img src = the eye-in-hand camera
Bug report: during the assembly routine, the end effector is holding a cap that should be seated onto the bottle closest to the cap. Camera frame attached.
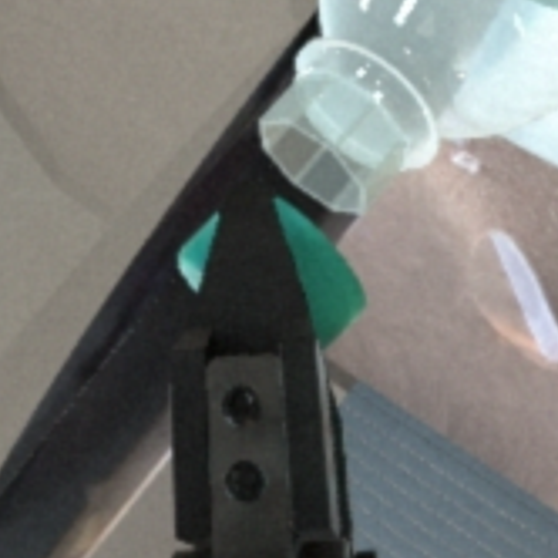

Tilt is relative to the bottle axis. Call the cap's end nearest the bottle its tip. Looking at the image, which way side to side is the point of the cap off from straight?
Right
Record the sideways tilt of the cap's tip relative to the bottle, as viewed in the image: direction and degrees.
Right, 5°
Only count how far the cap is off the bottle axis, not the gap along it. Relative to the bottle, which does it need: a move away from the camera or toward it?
toward
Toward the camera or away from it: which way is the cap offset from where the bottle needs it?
Away
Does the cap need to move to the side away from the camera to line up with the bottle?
No
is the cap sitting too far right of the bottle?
yes
